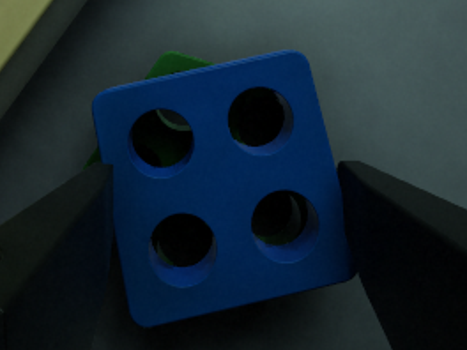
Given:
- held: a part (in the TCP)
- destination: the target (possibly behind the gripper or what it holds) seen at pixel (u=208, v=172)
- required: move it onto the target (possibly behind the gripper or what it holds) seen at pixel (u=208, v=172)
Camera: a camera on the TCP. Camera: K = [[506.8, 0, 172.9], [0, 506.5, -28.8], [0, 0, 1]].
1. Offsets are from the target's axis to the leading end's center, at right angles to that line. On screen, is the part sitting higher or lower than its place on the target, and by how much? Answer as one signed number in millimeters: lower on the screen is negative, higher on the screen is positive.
+1 mm

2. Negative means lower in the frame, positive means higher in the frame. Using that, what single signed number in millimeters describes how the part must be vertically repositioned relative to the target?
-1 mm

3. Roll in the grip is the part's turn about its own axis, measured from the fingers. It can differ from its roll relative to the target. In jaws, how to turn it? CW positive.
+12°

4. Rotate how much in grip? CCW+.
-12°

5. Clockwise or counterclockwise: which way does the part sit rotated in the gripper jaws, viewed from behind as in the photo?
Counterclockwise

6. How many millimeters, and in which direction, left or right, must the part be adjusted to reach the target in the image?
2 mm, left

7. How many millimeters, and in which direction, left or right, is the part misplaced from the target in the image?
2 mm, right

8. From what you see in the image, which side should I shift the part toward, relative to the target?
The left
